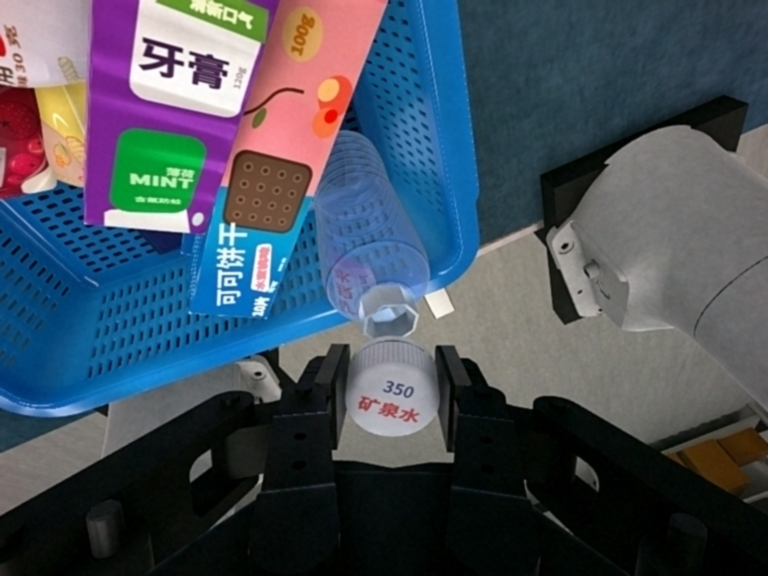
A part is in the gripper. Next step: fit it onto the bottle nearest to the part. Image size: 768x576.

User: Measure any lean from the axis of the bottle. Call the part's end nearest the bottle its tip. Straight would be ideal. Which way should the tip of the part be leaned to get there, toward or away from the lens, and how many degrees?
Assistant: Toward the lens, 17°
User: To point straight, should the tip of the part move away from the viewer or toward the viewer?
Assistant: toward
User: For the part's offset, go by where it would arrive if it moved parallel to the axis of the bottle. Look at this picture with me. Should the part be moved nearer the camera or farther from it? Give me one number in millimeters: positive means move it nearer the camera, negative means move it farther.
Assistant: -15 mm
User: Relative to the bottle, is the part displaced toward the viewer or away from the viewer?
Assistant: Toward the viewer
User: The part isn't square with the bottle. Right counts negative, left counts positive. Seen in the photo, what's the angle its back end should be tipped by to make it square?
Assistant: -9°
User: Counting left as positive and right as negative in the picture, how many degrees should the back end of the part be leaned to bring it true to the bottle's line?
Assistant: -9°
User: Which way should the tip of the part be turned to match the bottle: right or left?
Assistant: Left
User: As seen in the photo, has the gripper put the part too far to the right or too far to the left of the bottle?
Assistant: It has put it too far to the left.
